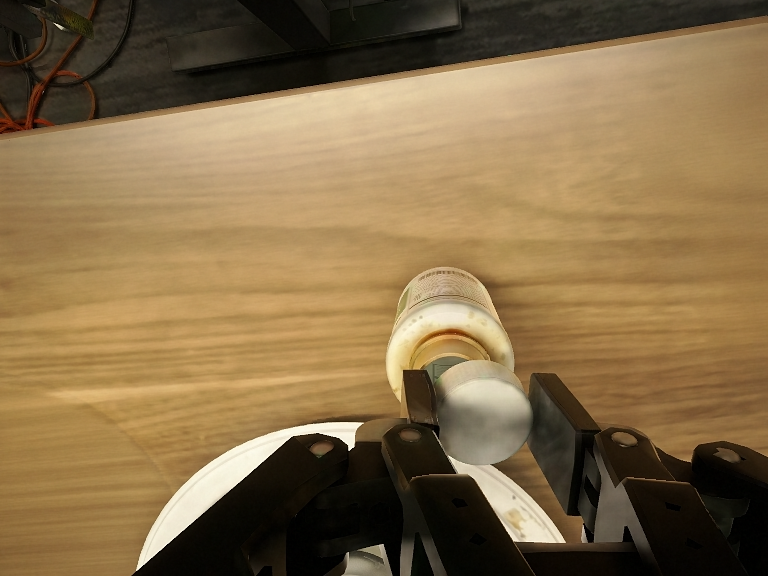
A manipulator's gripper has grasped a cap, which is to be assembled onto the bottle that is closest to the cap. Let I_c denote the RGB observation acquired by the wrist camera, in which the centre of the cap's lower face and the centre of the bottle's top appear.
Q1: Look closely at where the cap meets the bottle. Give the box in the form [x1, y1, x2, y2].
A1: [350, 300, 570, 520]
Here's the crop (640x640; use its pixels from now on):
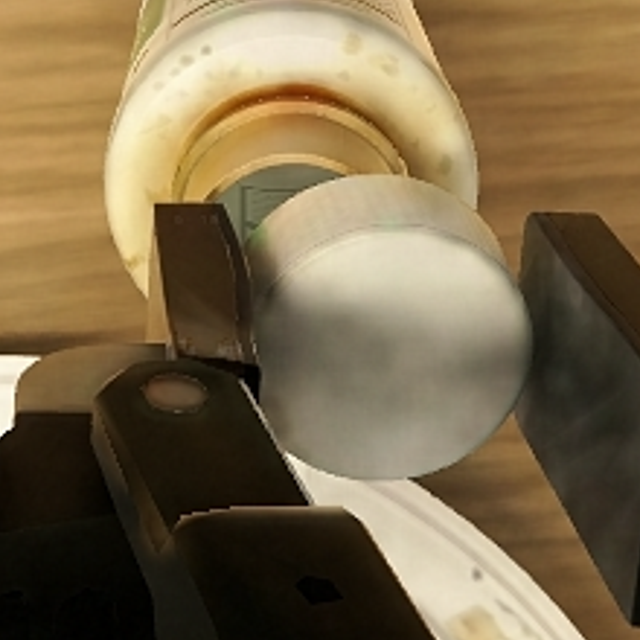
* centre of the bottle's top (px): (295, 258)
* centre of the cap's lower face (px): (365, 301)
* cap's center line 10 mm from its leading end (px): (386, 354)
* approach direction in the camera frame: [0.08, -0.20, 0.98]
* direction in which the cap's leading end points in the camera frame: [-0.04, -0.30, 0.95]
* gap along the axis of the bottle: 5.8 mm
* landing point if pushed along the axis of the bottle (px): (361, 278)
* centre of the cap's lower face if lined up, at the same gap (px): (297, 280)
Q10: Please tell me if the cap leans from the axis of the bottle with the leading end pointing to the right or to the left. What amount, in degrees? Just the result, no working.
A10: left, 6°
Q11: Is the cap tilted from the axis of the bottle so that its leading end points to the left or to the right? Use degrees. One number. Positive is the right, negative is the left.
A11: -6
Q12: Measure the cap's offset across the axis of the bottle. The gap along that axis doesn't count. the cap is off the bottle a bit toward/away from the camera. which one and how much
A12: away, 2.9 mm
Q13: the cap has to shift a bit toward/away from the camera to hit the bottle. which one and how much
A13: toward, 2.9 mm
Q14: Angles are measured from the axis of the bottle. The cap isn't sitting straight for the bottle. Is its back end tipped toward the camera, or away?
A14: Away
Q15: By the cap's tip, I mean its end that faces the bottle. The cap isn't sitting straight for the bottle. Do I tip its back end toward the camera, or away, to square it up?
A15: Toward
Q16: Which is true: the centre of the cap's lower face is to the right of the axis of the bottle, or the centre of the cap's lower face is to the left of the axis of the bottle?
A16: right
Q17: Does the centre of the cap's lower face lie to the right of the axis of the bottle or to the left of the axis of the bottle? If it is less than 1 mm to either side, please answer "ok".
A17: right
